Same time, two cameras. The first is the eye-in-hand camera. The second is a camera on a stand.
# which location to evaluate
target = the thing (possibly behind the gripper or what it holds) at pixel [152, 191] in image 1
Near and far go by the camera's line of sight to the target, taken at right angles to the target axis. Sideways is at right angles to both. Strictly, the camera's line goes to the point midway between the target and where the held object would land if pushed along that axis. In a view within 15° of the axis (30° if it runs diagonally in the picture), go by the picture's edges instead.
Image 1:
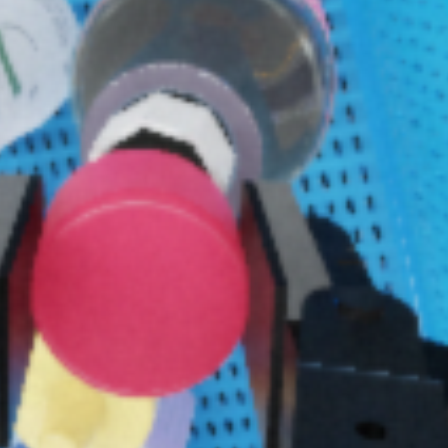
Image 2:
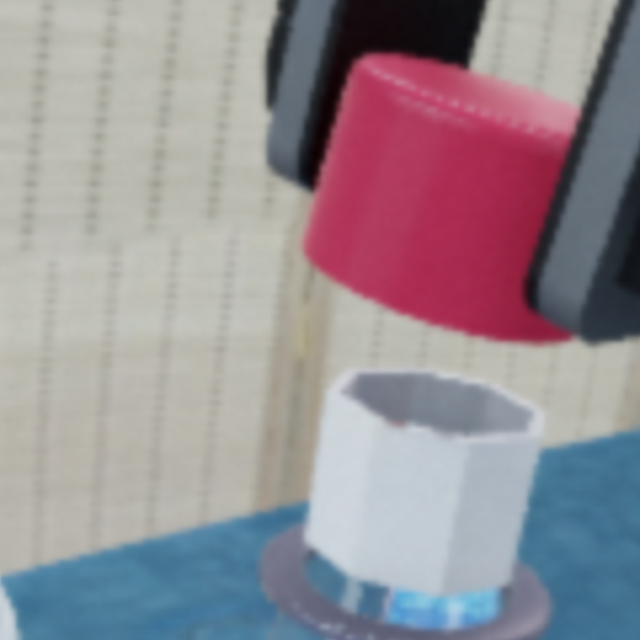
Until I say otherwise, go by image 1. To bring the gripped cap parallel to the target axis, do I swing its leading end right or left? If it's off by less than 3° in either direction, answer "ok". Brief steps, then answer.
Leading end at (139, 243)
20 mm back along its center line: (139, 299)
If it were straight, that would be at (116, 299)
The difference has a component of 21.7 px right
At about 7.44 px/mm, that's 21.7 / 7.44 = 2.9 mm
Its tail end leans asin(2.9 / 20) = 8° that way, so its leading end points left
Answer: right

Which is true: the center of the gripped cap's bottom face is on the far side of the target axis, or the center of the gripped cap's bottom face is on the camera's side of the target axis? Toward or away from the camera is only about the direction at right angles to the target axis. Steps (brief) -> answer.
Image 1: leading end at (139, 243), target at (152, 191)
Image 2: leading end at (443, 280), target at (439, 401)
Let g be the gap along the axis, d the offset away from image 1's camera, and s the offset to the right in image 1
s ≈ 1.5 mm
In image 1 it looks 8.0 mm out along the axis: 0.36 g + 0.93 d - 0.01 s = 8.0
In image 2 it looks 12.5 mm out along the axis: 0.96 g - 0.16 d - 0.24 s = 12.5
Solving: g = 13.9 mm, d = 3.2 mm
Answer: far side

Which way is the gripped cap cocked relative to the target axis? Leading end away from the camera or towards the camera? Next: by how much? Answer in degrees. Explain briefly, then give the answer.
Leading end at (139, 243)
20 mm back along its center line: (139, 299)
If it were straight, that would be at (116, 299)
The difference has a component of 9.0 px towards the camera
At about 6.81 px/mm, that's 9.0 / 6.81 = 1.3 mm
Its tail end leans asin(1.3 / 20) = 4° that way, so its leading end points away from the camera
Answer: 4° away
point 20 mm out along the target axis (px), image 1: (132, 236)
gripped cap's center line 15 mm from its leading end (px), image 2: (487, 145)
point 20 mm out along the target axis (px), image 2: (472, 222)
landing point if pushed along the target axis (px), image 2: (420, 406)
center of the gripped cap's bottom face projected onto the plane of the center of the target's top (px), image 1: (153, 212)

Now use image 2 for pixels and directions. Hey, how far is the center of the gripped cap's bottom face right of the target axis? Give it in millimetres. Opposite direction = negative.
-1.9

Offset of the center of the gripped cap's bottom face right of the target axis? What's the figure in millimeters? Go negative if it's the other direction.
-1.9
